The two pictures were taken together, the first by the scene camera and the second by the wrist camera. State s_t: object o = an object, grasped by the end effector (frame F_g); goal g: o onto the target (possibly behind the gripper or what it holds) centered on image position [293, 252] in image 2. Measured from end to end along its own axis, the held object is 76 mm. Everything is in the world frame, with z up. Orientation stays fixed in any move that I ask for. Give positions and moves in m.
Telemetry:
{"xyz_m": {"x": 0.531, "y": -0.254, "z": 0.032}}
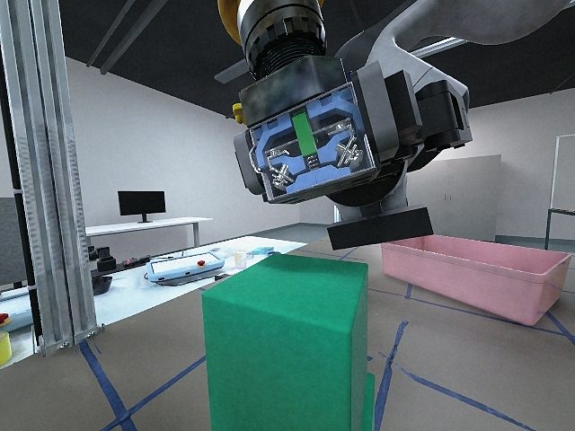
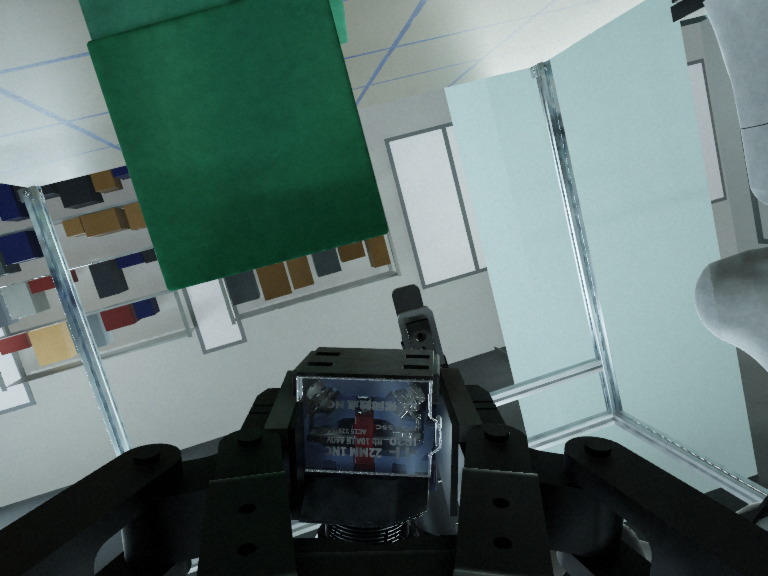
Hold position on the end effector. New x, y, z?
{"x": 0.531, "y": -0.254, "z": 0.032}
